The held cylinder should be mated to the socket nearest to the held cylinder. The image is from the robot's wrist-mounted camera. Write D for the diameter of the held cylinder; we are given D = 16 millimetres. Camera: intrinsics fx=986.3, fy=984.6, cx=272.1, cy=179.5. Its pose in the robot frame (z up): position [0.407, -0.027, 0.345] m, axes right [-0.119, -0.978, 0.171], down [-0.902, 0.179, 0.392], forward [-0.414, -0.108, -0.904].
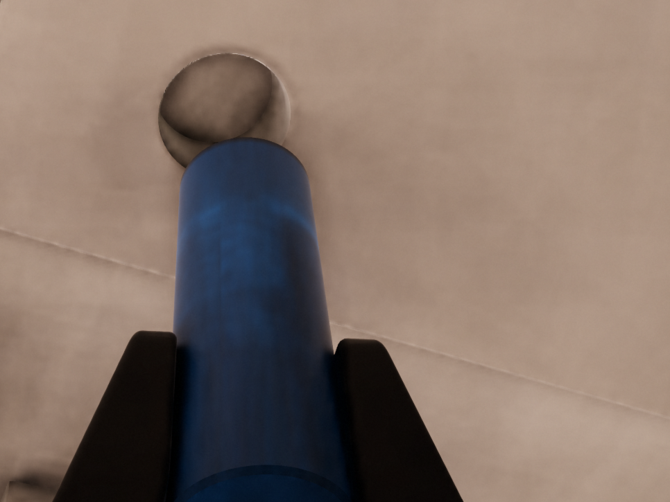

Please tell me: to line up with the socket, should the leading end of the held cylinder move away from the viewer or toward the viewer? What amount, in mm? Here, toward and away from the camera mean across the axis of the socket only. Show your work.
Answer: Leading end at x=244, y=190, socket at x=225, y=118
Gap along the axis ≈ 11.6 mm
Pushed straight in, it lands at x=232, y=155
Its miss has a component of 37.3 px away from the viewer
Scale that way ≈ 7.02 px/mm
Offset = 37.3 / 7.02 = 5.3 mm
So: toward, 5.3 mm
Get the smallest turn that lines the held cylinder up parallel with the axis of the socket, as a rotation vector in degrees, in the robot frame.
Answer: [8, 10, 0]
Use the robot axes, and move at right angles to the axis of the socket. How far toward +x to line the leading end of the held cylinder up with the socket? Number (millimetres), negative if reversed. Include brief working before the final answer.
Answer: Move to the right ≈ 0.9 mm, along [0.19, -0.98, 0.00]
Move away from the viewer ≈ -5.3 mm, along [-0.98, -0.19, 0.00]
x: 0.9 × 0.19 + -5.3 × -0.98 = 5.4 mm
So: 5.4
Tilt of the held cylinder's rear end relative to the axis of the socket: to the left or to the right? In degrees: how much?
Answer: left, 10°
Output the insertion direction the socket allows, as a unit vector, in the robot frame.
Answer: [0.00, 0.00, -1.00]
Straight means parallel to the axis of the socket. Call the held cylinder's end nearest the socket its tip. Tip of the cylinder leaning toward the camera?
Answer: Yes
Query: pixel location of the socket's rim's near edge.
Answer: x=203, y=58
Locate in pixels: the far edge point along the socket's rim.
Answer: x=246, y=174
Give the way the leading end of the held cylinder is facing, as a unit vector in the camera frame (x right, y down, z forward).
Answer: [-0.05, -0.57, 0.82]
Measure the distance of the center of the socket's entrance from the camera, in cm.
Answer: 13.0 cm
